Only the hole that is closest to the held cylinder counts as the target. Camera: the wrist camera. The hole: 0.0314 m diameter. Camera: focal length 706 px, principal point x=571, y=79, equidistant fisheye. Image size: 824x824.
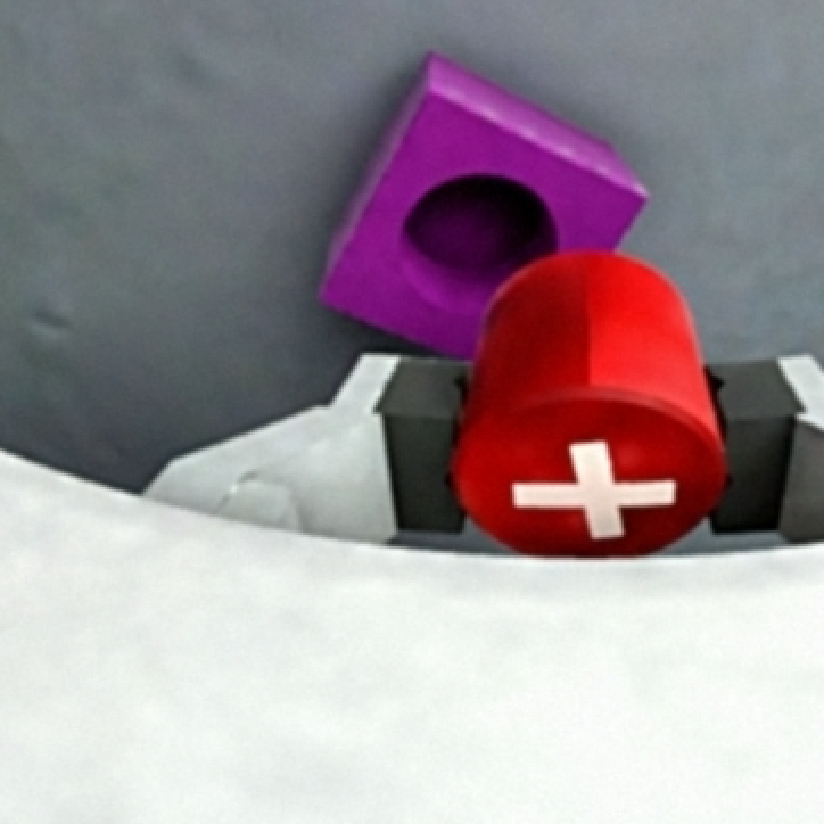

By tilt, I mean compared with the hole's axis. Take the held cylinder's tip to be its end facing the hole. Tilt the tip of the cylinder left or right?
Left

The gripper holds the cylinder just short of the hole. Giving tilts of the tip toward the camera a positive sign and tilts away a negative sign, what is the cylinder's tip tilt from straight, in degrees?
-2.8°

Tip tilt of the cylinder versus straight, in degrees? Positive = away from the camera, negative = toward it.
+2.8°

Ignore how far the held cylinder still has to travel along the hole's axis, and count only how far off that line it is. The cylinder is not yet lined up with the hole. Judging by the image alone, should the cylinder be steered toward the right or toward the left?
Toward the left

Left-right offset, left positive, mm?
-13.2 mm

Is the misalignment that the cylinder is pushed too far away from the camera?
No

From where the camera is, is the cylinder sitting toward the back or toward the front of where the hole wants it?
front
